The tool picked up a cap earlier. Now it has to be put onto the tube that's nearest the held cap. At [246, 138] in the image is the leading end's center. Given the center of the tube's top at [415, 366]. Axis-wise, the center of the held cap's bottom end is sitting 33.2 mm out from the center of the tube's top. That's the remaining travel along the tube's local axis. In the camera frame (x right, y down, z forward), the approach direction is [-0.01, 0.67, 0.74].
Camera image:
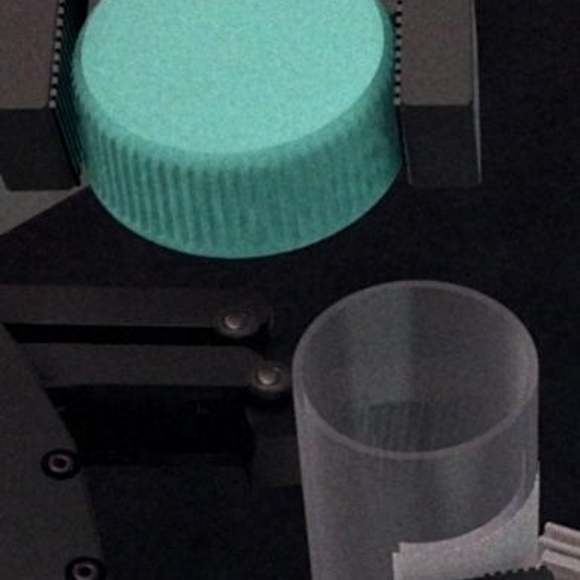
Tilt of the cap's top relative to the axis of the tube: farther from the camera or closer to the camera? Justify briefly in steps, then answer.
If it were straight, the cap would be seen about 48° from end-on
It's seen about 44° from end-on
Its top leans 48 - 44 = 4° closer to the camera, so its leading end points farther from the camera
Answer: Closer
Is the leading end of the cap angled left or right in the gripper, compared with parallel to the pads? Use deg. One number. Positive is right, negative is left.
-1
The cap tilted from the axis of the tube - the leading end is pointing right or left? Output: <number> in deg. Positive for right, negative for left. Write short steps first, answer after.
Leading end at [246, 138]
10 mm back along its center line: [236, 70]
If it were straight, that would be at [238, 66]
The difference has a component of 1.9 px left
At about 9.79 px/mm, that's 1.9 / 9.79 = 0.2 mm
Its top leans asin(0.2 / 10) = 1° that way, so its leading end points right
Answer: 1
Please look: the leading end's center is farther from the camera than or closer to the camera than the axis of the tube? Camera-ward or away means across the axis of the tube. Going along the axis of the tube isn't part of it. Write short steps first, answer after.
Leading end at [246, 138], tube at [415, 366]
Gap along the axis ≈ 33.2 mm
Pushed straight on, it lands at [270, 353]
Its miss has a component of 25.1 px farther from the camera
Scale that way ≈ 6.39 px/mm
Offset = 25.1 / 6.39 = 3.9 mm
Answer: Farther
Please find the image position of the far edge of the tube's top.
[405, 279]
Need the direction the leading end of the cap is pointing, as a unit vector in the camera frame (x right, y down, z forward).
[0.01, 0.62, 0.78]
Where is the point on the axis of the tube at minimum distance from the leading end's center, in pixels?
[403, 151]
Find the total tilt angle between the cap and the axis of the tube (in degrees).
4
